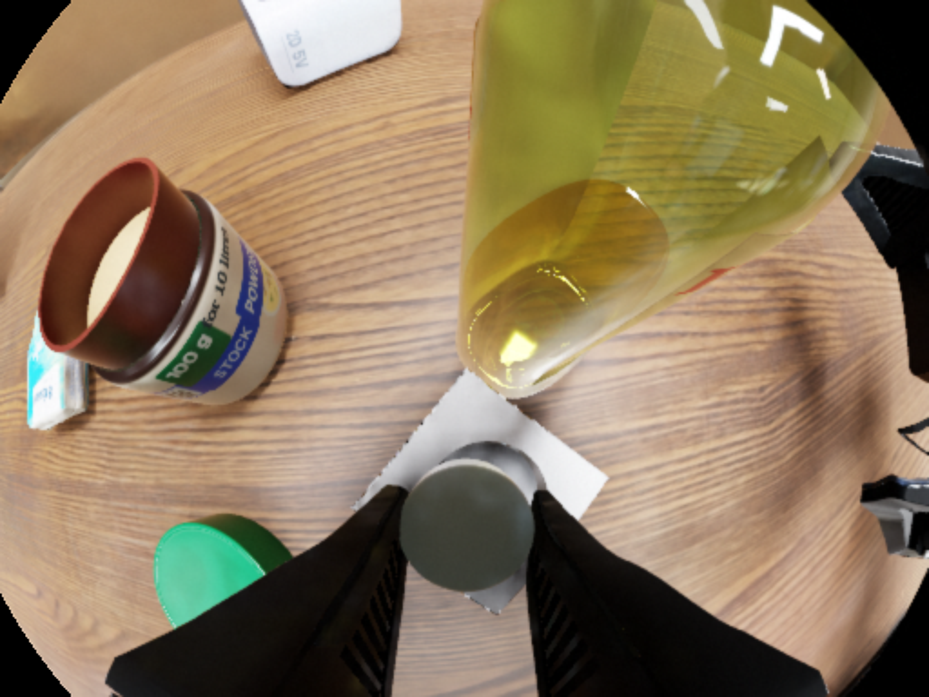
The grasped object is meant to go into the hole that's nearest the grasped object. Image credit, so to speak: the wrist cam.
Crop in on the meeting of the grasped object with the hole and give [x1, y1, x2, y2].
[320, 340, 620, 640]
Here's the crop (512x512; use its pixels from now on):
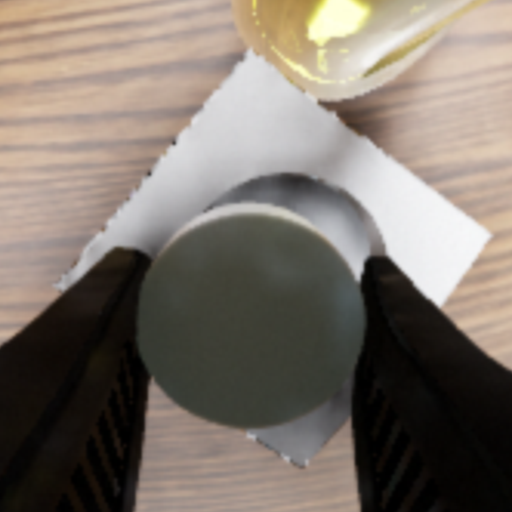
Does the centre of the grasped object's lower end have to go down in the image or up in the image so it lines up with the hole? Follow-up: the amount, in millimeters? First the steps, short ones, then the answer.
Leading end at [249, 298], hole at [286, 276]
Gap along the axis ≈ 1.5 mm
Pushed straight in, it lands at [248, 296]
Its miss has a component of 19.8 px down in the image
Scale that way ≈ 5.43 px/mm
Offset = 19.8 / 5.43 = 3.6 mm
Answer: up, 3.6 mm
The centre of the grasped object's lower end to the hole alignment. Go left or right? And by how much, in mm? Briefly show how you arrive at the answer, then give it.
Leading end at [249, 298], hole at [286, 276]
Gap along the axis ≈ 1.5 mm
Pushed straight in, it lands at [248, 296]
Its miss has a component of 37.4 px left
Scale that way ≈ 5.7 px/mm
Offset = 37.4 / 5.7 = 6.6 mm
Answer: right, 6.6 mm
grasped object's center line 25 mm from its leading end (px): [250, 334]
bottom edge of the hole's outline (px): [285, 373]
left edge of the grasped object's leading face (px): [151, 296]
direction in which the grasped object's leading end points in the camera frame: [0.00, 0.25, 0.97]
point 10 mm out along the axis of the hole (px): [291, 286]
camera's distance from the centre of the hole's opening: 11.1 cm
